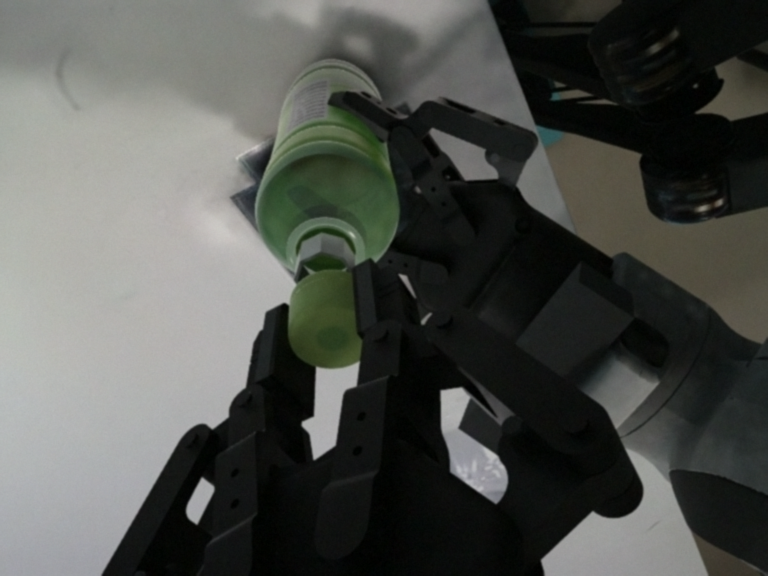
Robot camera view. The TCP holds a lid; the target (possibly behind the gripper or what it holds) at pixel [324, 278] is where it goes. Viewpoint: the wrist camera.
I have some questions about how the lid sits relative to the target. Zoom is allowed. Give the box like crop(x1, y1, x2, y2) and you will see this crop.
crop(210, 150, 420, 360)
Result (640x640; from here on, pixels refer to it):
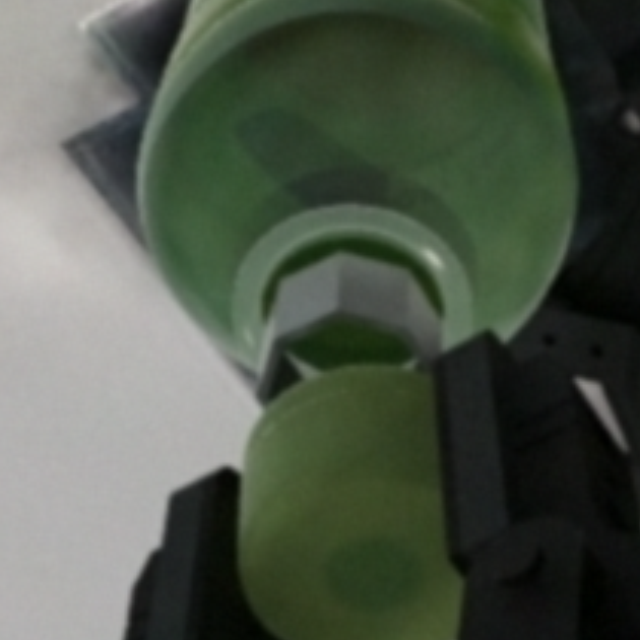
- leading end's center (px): (372, 470)
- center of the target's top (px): (349, 390)
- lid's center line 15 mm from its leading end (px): (373, 556)
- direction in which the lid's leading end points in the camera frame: [-0.08, -0.59, 0.80]
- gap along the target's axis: 27 mm
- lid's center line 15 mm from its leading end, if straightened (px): (370, 554)
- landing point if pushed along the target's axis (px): (376, 343)
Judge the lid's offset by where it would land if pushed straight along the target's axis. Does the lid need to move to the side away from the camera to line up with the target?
Yes
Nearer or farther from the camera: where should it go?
farther
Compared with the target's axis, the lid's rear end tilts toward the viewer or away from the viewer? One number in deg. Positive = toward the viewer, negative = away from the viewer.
-1
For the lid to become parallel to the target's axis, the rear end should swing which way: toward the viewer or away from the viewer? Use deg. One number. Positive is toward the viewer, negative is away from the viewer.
1
